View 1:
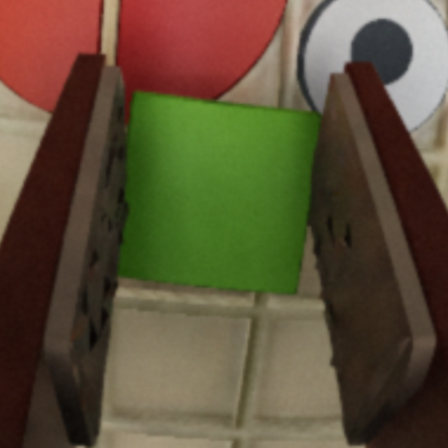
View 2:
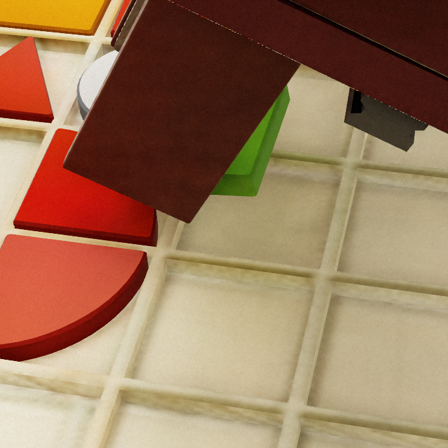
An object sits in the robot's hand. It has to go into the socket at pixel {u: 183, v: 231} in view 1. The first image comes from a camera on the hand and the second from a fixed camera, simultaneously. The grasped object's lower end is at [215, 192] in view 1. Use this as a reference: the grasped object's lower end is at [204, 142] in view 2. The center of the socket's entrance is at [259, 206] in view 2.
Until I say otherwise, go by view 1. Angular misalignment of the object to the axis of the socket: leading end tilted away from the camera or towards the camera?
away
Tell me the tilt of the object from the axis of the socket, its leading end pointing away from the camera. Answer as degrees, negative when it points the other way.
8
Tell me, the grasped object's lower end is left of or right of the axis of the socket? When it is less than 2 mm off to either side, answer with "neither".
right
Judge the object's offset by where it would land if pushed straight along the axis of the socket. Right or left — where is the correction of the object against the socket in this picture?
Left
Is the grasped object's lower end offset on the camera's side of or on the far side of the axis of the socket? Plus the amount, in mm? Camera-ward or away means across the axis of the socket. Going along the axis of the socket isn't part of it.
camera's side, 10.1 mm
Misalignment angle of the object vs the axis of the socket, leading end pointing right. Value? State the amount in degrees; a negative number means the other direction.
-1
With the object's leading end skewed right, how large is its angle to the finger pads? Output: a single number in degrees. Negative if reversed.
0
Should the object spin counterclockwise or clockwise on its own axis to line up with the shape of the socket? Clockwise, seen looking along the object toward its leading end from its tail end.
counterclockwise
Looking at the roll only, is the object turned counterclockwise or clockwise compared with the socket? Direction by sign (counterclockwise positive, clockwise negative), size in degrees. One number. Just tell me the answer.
-2
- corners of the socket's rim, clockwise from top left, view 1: [107, 144], [272, 158], [253, 307], [99, 294]
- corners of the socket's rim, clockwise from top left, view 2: [204, 149], [345, 166], [320, 270], [168, 249]
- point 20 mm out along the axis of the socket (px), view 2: [256, 123]
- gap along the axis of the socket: 10.4 mm
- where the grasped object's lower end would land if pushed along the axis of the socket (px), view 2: [207, 184]
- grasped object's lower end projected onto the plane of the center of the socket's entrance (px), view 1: [212, 172]
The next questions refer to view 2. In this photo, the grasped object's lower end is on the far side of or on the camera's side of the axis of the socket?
far side
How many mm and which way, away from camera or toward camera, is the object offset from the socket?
6.4 mm away from the camera.
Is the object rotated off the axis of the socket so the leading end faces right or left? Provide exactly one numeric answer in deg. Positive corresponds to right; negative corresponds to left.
8
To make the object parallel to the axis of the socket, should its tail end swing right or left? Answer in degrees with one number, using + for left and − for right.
-8
